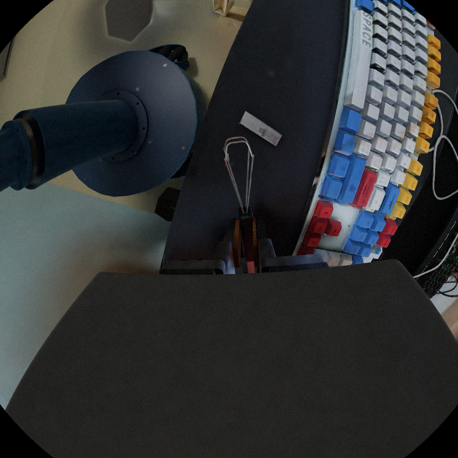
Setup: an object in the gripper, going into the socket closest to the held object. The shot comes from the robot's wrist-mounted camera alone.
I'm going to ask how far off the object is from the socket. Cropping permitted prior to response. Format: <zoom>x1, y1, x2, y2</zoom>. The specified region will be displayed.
<zoom>210, 220, 310, 320</zoom>
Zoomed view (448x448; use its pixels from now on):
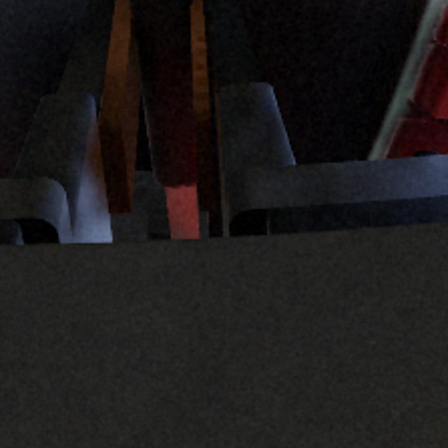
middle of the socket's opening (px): (167, 233)
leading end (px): (184, 234)
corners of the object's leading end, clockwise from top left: (168, 216), (194, 212), (200, 252), (173, 256)
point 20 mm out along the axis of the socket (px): (181, 182)
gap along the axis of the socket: 2.4 mm
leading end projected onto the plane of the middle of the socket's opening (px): (182, 239)
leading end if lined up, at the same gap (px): (168, 227)
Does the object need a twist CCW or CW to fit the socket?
It needs a 5° twist CW.
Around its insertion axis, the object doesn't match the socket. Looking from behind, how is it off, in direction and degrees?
Counter-clockwise by 5°
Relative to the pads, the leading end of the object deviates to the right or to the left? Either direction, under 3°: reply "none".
none
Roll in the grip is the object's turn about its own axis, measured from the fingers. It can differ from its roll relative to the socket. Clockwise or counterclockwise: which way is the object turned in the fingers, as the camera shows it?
counterclockwise
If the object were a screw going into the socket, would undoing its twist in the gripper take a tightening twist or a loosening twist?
It would take a tightening twist of 6 degrees.
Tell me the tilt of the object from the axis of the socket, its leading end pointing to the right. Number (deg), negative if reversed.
12
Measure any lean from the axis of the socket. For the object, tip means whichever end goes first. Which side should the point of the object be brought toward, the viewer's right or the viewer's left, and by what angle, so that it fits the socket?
The viewer's left, 12°
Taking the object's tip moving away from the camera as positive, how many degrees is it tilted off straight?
4°
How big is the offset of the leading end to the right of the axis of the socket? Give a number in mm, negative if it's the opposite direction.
3.7
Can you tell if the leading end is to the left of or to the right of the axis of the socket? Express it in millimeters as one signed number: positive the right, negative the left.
3.7
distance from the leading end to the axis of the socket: 3.7 mm
